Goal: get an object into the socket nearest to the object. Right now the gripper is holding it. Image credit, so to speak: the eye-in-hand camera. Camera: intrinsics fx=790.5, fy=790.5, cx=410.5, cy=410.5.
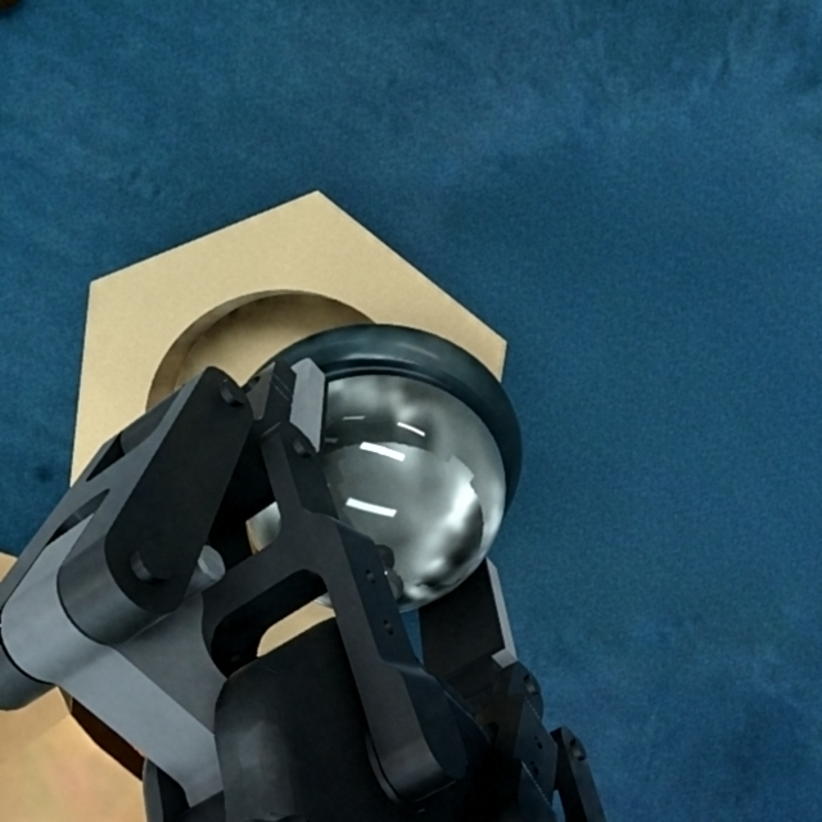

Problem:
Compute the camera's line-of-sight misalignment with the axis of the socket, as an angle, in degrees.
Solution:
10°
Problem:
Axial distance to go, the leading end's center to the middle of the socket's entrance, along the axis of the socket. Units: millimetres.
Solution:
Can't tell exactly when looking along the axis: about 0 to 25 mm. A side view would settle it.
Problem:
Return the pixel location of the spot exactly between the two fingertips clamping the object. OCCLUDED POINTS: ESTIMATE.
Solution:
(376, 488)
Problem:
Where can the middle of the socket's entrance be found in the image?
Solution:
(286, 431)
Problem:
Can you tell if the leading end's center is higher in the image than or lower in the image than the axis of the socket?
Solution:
Lower
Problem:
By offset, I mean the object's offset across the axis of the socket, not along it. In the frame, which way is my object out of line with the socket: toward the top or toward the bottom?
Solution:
bottom
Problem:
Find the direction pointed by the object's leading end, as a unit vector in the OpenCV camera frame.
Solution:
[-0.07, -0.48, 0.88]
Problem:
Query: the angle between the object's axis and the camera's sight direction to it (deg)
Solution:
32°
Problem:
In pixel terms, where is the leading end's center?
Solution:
(373, 461)
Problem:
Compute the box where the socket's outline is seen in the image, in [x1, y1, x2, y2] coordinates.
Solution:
[144, 289, 426, 567]
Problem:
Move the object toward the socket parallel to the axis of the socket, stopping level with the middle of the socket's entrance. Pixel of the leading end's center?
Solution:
(373, 449)
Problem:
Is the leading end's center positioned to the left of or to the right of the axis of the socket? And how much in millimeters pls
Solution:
Right, 25.6 mm
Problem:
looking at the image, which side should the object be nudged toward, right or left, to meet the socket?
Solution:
left
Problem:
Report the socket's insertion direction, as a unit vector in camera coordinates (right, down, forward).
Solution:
[-0.05, -0.11, 0.99]
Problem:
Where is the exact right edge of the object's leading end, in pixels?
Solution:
(521, 457)
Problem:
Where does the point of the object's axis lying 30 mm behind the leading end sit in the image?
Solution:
(377, 527)
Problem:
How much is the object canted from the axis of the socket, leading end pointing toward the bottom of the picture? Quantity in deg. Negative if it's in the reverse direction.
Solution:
-22
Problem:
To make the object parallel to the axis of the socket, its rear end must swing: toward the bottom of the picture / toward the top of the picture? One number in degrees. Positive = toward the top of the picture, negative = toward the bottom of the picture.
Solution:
22
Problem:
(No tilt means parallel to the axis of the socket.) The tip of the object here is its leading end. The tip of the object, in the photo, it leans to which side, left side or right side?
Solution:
left
